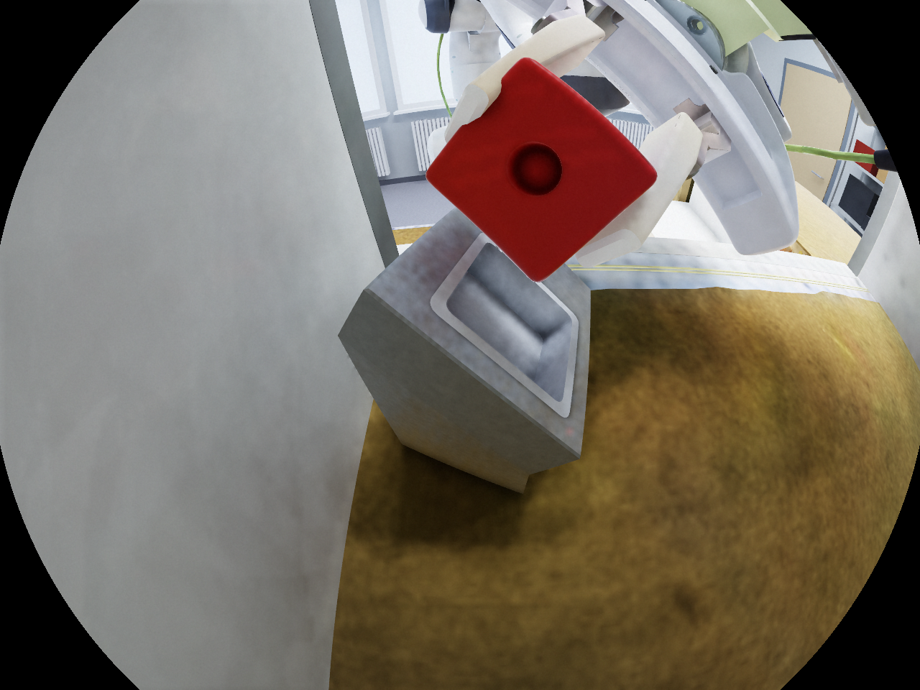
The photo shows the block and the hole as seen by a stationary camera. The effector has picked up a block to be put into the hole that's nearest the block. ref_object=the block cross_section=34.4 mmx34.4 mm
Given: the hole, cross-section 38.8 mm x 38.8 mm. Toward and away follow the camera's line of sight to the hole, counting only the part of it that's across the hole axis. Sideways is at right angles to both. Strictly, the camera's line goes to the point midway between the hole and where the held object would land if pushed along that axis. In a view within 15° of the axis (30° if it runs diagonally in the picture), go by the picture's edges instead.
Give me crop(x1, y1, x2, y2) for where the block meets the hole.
crop(140, 40, 610, 510)
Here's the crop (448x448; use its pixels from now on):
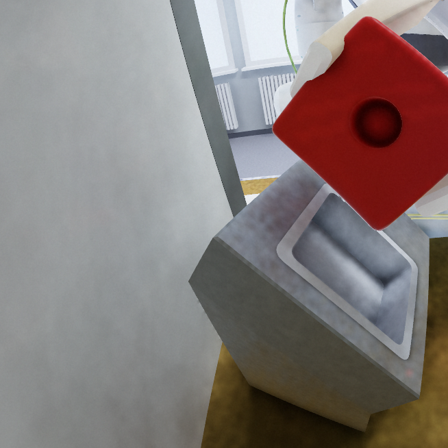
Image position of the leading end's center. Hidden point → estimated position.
(342, 170)
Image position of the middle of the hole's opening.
(364, 260)
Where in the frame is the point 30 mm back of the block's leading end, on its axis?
(422, 88)
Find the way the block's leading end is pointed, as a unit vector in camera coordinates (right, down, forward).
[-0.59, 0.53, 0.61]
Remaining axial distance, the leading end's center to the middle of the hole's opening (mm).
15 mm
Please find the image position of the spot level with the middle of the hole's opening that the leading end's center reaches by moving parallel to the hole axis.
(310, 204)
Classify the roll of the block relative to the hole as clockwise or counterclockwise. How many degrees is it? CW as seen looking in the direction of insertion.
clockwise, 9°
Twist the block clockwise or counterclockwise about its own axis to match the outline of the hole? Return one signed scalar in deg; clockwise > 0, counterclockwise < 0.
-9
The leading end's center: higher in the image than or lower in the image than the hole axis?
higher
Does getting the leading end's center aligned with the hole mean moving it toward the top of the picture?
no
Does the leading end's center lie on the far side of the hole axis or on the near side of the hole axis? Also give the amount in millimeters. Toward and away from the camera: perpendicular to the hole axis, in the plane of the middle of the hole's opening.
near side, 1 mm
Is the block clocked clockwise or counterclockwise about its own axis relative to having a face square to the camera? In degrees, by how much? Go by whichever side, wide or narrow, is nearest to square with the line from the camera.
clockwise, 6°
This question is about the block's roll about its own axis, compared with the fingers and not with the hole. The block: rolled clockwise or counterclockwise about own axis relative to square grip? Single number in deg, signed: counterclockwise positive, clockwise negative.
-9
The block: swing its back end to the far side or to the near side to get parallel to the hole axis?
near side
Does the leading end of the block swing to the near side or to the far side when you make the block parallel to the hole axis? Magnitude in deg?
far side, 5°
